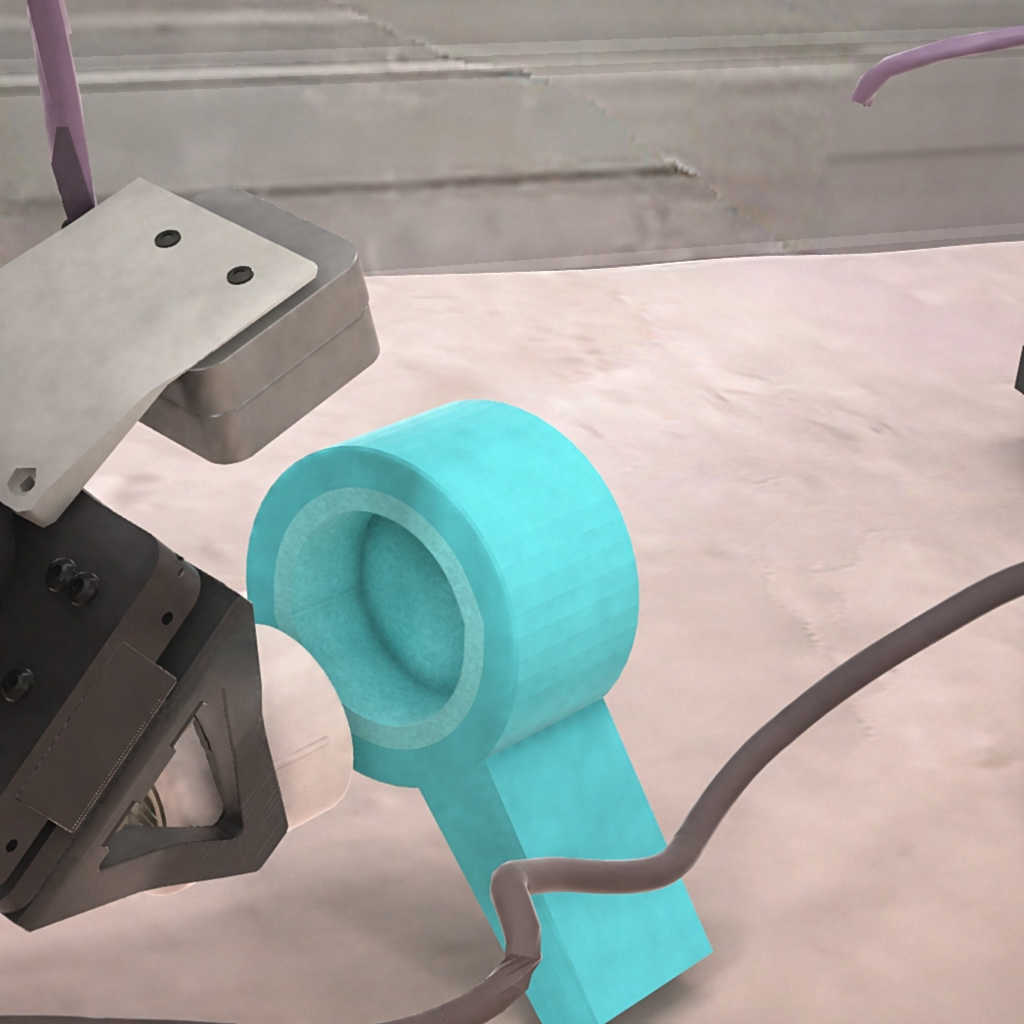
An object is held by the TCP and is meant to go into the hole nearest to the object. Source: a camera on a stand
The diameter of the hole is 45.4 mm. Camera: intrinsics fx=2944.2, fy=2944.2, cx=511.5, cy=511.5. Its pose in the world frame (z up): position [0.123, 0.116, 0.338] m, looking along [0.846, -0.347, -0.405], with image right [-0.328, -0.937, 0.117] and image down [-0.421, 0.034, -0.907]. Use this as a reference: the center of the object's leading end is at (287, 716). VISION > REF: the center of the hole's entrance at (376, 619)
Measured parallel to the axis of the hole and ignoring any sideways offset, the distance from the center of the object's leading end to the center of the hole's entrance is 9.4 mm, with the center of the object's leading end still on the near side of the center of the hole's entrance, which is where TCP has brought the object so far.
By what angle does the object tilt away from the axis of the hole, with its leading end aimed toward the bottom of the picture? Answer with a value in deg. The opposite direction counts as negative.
-1.7

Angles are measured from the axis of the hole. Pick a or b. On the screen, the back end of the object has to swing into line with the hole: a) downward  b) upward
b

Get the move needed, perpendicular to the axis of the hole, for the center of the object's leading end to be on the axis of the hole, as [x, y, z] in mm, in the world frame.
[-10.7, -6.9, 24.3]

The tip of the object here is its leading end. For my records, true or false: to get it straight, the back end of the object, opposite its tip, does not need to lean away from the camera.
True

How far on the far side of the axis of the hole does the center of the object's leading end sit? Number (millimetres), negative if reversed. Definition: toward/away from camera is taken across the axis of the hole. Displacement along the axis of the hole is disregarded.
25.3

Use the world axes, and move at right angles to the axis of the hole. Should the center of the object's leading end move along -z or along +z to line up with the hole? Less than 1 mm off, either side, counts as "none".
+z

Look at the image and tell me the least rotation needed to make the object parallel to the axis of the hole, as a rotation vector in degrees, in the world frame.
[6, 4, 6]

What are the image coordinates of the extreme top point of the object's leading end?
(243, 625)

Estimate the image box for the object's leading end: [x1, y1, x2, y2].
[222, 622, 355, 809]

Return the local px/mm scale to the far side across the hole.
3.5

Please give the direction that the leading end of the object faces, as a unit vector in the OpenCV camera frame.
[0.70, -0.33, 0.63]

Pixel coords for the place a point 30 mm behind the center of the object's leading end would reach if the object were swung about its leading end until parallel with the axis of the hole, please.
(186, 763)

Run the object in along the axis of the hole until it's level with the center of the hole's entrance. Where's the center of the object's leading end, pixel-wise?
(317, 702)
